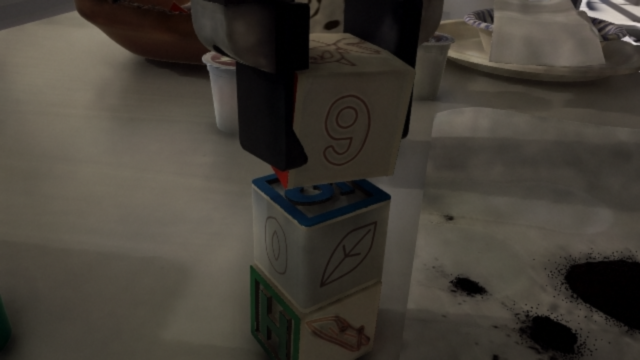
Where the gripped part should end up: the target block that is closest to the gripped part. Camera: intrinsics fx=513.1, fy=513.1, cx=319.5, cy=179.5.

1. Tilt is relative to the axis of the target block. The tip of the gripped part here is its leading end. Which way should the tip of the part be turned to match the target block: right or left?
Right

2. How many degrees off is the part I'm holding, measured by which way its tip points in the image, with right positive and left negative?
-4.2°

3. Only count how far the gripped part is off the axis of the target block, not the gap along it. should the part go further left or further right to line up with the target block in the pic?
further right

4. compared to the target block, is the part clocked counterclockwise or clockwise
clockwise

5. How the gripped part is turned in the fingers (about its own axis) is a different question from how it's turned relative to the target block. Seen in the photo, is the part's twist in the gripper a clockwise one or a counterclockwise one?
It's a clockwise twist.

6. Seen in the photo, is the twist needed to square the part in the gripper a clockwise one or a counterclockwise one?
It's a counterclockwise twist.

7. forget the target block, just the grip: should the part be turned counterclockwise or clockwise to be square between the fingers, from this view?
counterclockwise

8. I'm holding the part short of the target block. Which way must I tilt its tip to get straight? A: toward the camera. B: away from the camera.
A

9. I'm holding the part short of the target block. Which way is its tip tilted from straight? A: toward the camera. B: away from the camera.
B

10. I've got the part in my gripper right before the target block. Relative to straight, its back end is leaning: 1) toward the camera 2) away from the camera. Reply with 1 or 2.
1
